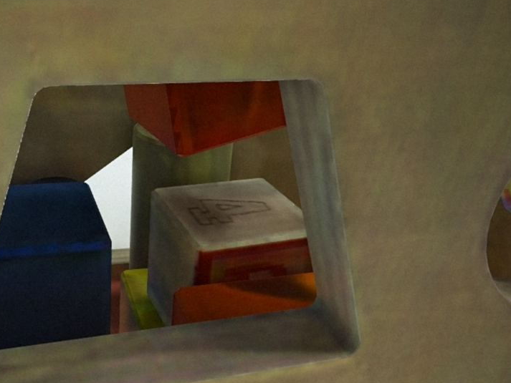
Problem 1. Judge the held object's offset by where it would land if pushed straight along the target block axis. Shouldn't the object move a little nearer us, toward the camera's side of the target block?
Yes
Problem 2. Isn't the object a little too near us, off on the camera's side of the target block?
No
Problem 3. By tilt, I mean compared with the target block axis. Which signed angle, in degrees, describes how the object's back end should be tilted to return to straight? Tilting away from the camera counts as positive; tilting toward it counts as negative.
+4°
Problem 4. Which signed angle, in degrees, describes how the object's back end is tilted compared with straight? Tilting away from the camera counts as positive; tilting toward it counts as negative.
-4°
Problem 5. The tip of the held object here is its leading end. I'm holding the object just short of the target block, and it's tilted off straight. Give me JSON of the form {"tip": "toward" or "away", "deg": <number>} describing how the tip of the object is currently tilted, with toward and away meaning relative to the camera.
{"tip": "away", "deg": 4}
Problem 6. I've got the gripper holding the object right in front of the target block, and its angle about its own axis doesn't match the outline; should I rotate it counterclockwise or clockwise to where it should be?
Rotate it 2° clockwise.
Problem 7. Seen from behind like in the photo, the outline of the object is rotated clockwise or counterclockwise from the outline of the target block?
counterclockwise
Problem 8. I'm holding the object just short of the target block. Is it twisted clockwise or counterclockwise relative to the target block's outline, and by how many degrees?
Counterclockwise, 2 degrees.
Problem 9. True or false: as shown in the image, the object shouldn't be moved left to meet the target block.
True
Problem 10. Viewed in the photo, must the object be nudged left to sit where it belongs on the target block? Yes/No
No
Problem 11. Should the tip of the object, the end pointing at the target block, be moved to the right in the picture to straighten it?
No
